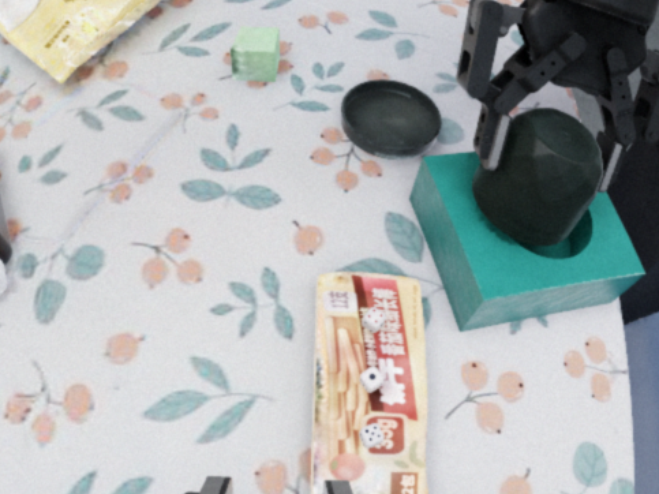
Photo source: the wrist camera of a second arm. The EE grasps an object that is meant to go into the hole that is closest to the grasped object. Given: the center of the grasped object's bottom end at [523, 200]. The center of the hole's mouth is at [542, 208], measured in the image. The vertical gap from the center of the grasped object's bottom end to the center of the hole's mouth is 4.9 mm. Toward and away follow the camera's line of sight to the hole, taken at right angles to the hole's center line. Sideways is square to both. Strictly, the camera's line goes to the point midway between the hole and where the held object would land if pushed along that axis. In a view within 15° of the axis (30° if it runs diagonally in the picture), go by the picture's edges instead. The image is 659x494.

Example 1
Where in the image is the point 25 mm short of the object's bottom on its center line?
[538, 177]
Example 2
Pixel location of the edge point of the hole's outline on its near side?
[519, 244]
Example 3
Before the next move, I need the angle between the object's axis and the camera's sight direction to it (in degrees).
49
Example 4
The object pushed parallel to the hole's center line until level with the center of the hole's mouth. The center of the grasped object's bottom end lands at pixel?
[521, 204]
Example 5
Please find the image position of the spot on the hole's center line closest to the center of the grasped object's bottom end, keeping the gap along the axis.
[545, 205]
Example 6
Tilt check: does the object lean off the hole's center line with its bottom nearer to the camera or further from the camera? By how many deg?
6 deg nearer
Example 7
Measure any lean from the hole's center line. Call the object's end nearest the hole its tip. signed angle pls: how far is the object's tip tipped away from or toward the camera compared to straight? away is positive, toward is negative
-6°
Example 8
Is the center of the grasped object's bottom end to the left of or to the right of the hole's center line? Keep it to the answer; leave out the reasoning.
Left
